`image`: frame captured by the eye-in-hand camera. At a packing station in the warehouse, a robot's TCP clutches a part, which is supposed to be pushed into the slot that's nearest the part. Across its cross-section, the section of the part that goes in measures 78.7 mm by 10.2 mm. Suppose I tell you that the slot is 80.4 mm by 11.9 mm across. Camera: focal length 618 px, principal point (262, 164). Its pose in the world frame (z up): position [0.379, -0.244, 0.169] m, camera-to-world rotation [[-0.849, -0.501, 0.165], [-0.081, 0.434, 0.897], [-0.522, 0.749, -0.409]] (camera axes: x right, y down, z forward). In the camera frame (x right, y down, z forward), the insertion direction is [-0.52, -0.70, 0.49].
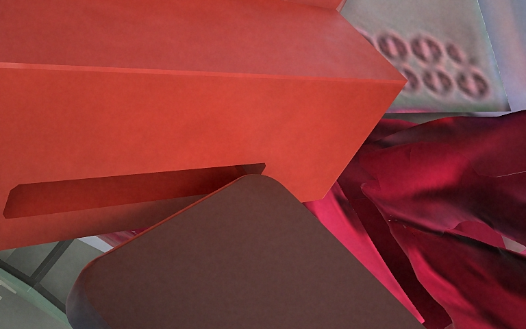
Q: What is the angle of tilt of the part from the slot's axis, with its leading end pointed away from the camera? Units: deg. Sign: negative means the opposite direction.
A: -14

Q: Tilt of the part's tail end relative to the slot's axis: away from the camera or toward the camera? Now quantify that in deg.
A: Away, 14 degrees

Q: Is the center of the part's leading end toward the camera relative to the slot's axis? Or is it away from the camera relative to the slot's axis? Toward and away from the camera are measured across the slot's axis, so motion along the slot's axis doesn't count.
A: Toward

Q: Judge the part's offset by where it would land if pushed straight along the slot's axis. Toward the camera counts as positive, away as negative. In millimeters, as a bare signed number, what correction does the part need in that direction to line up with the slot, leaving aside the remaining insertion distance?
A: -2.9

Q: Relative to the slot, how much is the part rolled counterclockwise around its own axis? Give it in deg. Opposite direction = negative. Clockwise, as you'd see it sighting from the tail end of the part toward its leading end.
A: 1

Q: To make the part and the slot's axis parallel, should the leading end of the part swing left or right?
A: Right

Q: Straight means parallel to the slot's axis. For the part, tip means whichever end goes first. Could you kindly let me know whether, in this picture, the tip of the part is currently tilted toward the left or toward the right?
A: The tip is tilted toward the left.

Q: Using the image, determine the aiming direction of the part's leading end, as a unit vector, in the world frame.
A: [0.97, -0.04, -0.24]

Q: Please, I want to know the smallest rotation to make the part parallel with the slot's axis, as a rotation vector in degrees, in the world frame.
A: [3, 13, 12]

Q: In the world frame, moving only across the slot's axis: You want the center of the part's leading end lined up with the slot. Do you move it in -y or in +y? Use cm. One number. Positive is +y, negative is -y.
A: 0.28

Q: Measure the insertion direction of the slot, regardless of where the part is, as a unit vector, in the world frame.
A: [0.88, 0.18, -0.45]

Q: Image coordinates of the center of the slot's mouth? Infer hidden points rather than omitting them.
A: (153, 187)

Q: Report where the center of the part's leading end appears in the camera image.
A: (172, 219)

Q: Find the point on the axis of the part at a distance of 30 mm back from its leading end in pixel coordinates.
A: (252, 303)

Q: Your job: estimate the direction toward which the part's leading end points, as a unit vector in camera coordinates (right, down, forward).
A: [-0.70, -0.68, 0.22]

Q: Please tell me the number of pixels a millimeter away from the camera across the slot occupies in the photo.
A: 2.0

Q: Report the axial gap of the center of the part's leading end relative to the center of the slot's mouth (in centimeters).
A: 1.35 cm

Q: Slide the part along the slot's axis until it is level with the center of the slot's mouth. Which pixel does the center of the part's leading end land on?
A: (150, 182)

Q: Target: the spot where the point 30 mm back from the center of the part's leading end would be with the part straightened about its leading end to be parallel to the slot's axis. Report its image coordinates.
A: (230, 312)
